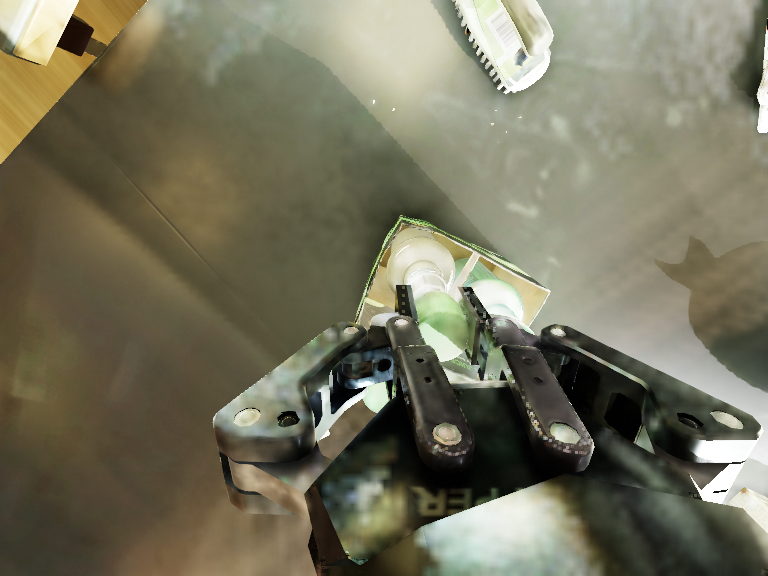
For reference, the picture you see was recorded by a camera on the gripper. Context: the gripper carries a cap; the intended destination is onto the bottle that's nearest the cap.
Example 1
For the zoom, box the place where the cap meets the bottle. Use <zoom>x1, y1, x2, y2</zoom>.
<zoom>370, 260, 470, 360</zoom>
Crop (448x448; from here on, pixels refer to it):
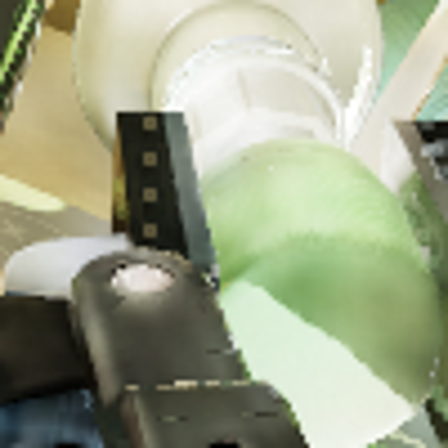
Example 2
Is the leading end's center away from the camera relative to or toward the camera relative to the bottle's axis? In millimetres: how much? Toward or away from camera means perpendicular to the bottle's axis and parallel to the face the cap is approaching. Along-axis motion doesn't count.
Away, 1.5 mm
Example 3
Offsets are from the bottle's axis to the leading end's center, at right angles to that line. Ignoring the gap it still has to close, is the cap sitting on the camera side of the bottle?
No
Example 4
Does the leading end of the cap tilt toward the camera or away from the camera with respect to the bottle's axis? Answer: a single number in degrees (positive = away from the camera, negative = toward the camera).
-7
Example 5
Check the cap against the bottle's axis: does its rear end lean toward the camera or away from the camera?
Away
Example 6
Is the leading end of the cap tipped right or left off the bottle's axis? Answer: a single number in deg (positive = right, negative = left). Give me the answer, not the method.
-1
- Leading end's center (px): (285,241)
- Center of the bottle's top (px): (267,190)
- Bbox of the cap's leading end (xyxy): [170, 136, 399, 341]
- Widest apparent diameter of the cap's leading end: 231 px
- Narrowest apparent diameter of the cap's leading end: 201 px
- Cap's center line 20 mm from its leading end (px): (315,336)
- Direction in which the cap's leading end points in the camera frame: [-0.02, -0.39, 0.92]
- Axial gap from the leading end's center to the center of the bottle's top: 13.1 mm
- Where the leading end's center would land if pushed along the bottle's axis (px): (273,202)
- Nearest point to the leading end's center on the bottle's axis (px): (279,229)
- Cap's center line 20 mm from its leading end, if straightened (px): (306,314)
